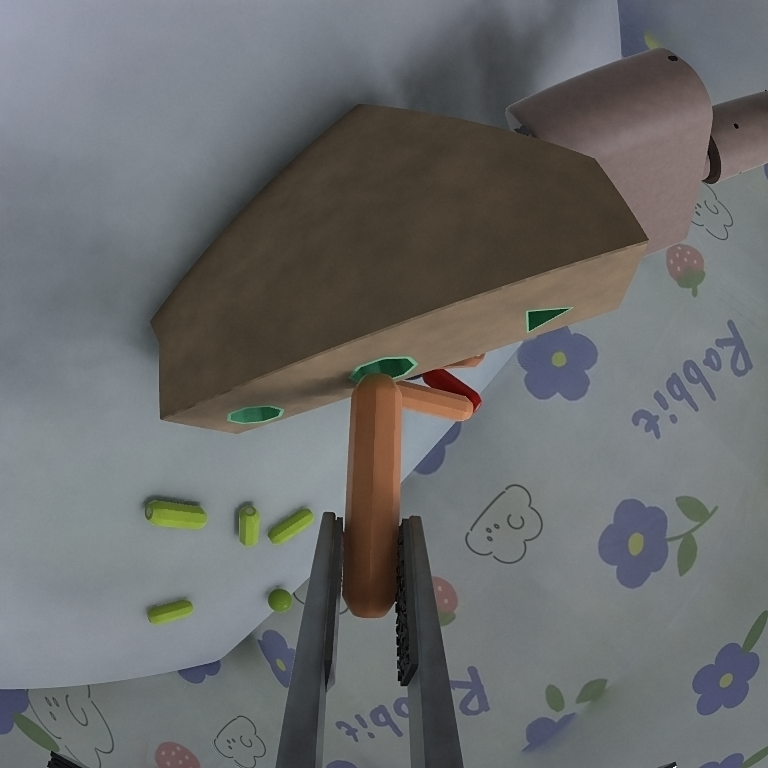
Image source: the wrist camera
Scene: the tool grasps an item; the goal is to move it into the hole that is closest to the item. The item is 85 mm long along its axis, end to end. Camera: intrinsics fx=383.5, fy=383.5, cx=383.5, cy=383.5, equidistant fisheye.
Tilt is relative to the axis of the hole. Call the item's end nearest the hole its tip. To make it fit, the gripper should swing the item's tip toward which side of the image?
Left
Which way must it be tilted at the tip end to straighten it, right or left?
left
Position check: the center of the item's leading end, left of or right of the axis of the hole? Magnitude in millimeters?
3 mm left
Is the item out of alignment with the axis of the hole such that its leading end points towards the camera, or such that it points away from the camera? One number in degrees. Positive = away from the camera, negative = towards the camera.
3
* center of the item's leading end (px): (377, 378)
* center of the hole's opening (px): (383, 371)
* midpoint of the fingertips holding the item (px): (370, 538)
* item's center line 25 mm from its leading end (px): (374, 444)
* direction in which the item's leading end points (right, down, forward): [0.03, -0.94, 0.35]
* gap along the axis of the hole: 2 mm
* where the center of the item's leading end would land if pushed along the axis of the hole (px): (376, 374)
